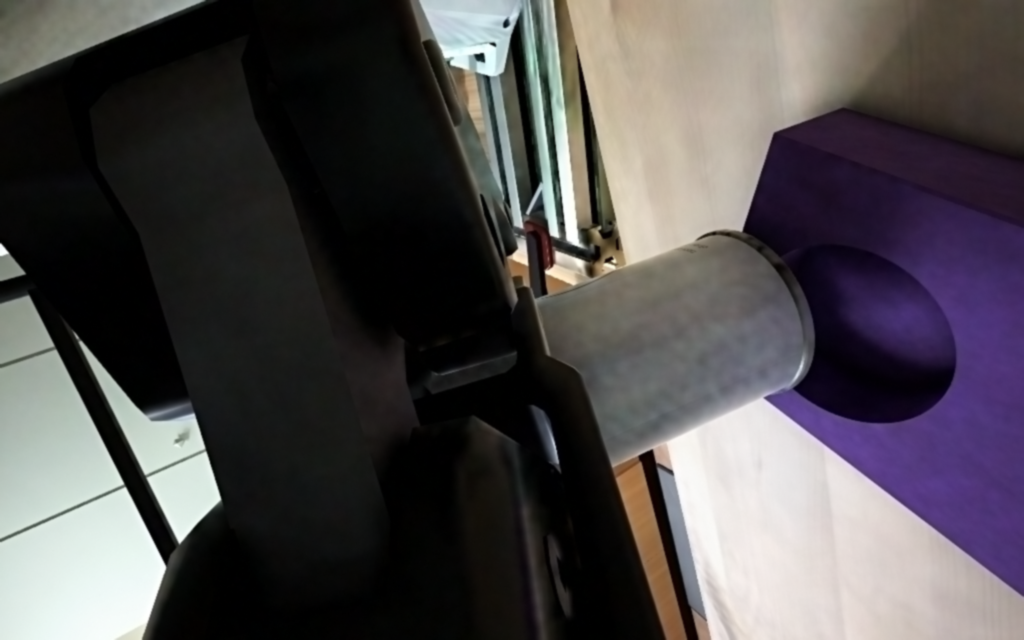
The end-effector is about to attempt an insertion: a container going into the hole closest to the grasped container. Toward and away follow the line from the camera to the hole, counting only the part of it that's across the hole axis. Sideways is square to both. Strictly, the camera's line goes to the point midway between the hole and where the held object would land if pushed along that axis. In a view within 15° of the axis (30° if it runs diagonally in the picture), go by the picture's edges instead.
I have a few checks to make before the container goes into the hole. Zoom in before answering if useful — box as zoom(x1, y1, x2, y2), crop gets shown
zoom(484, 30, 1024, 570)
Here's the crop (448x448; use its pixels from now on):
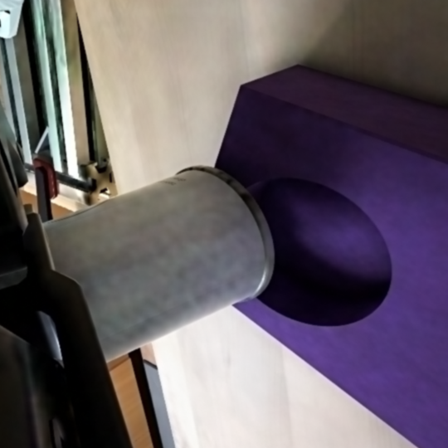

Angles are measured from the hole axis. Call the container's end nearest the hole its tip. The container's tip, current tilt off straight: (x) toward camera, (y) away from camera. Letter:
x

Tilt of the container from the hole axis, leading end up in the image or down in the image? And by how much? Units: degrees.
Down, 6.2°

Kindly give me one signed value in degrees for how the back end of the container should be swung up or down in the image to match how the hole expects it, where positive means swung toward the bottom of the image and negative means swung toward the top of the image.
+6.2°

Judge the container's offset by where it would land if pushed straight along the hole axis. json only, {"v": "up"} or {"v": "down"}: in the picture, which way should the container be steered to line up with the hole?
{"v": "down"}

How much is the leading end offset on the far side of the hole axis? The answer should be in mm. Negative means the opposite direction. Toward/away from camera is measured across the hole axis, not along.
13.4

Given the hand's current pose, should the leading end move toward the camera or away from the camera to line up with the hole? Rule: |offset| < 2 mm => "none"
Toward

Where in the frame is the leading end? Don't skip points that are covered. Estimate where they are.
(213, 233)

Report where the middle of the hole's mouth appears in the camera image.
(293, 253)

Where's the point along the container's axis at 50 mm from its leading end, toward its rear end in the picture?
(92, 283)

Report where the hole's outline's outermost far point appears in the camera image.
(240, 280)

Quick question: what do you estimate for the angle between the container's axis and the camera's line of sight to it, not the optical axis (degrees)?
53.8°

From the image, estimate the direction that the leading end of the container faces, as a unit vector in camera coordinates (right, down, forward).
[0.91, -0.34, 0.22]

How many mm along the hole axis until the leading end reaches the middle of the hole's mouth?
9.4 mm

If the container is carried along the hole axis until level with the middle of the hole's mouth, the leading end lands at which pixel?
(230, 224)

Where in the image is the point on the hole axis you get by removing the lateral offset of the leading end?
(275, 265)
